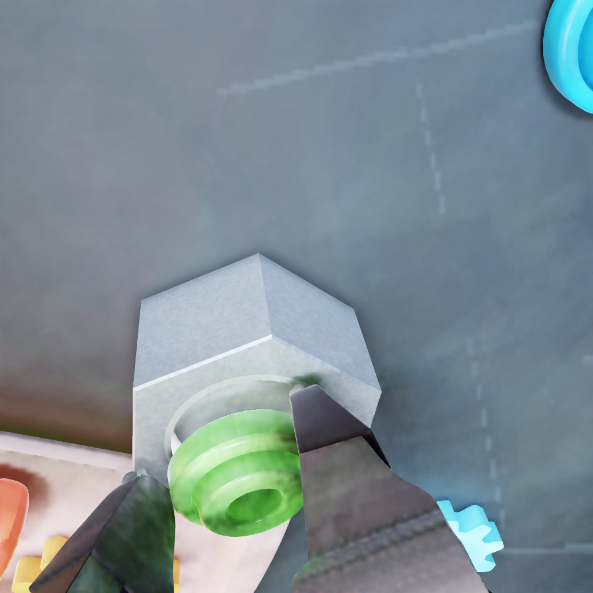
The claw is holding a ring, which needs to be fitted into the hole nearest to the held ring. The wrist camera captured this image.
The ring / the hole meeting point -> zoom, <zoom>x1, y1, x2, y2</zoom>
<zoom>170, 263, 500, 593</zoom>
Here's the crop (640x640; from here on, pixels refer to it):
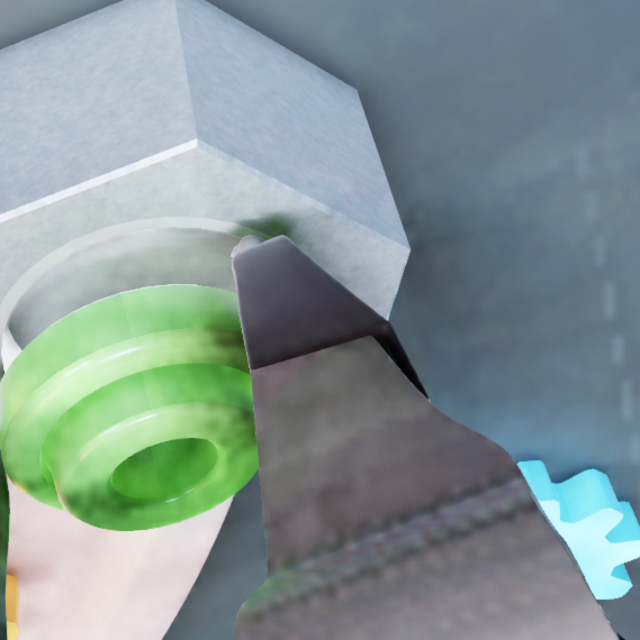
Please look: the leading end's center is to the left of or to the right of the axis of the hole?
left
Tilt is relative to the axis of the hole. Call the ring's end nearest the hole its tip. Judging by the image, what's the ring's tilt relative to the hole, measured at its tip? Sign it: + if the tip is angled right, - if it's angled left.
-8°
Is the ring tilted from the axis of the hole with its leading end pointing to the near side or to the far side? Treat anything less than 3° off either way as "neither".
near side
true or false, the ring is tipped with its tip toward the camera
true
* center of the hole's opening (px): (162, 344)
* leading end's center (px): (140, 375)
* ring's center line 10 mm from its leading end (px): (159, 450)
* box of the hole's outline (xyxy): [1, 227, 321, 445]
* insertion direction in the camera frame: [-0.14, -0.60, 0.79]
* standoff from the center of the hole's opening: 4.3 mm
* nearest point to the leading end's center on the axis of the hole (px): (165, 373)
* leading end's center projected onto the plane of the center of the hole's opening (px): (137, 347)
